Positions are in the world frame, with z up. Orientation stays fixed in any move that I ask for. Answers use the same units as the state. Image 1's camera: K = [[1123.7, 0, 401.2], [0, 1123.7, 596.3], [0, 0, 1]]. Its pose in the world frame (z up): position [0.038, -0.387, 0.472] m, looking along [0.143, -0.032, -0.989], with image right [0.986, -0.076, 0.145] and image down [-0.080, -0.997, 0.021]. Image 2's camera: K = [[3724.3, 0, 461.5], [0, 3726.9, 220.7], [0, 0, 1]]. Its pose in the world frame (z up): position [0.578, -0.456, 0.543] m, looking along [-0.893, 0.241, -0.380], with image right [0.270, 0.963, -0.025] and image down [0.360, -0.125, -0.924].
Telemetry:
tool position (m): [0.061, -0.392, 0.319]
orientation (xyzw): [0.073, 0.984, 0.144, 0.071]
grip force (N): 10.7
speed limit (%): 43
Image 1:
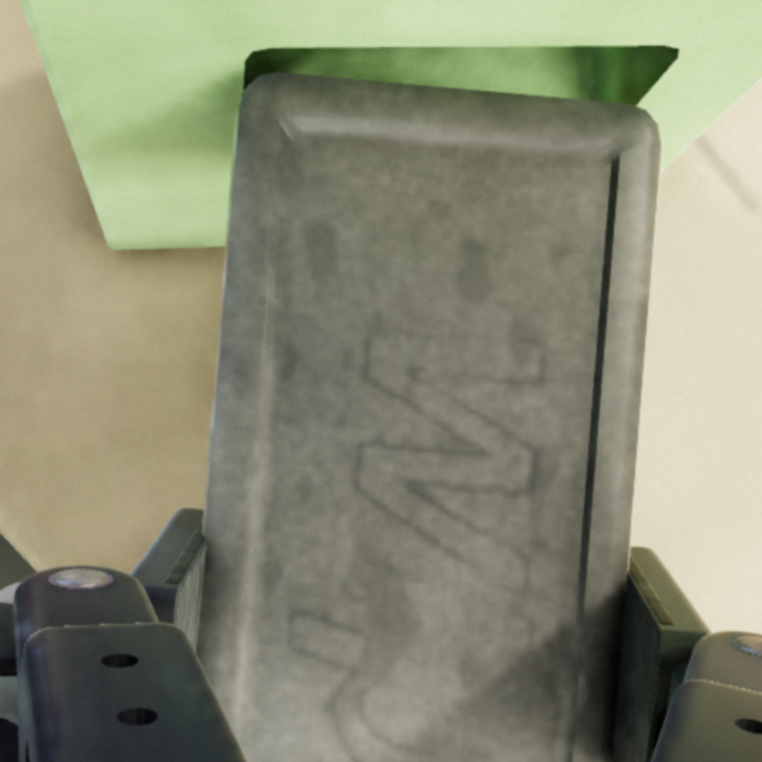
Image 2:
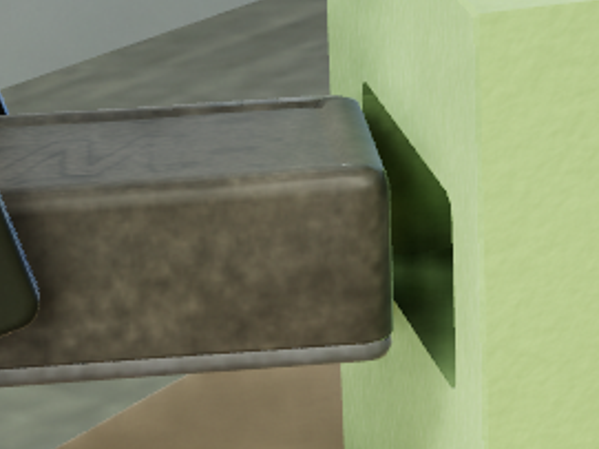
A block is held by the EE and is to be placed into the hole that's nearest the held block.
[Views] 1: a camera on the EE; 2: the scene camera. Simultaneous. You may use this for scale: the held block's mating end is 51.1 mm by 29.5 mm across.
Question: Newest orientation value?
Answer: [0.073, 0.984, 0.144, 0.071]
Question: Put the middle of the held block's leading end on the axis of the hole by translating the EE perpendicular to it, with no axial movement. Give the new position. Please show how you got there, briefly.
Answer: Now at [0.061, -0.392, 0.319]
Move by [0.001, 0.000, -0.002]
x: 0.061 + 0.001 = 0.062
y: -0.392 + 0.000 = -0.392
z: 0.319 - 0.002 = 0.317
=> [0.062, -0.392, 0.317]
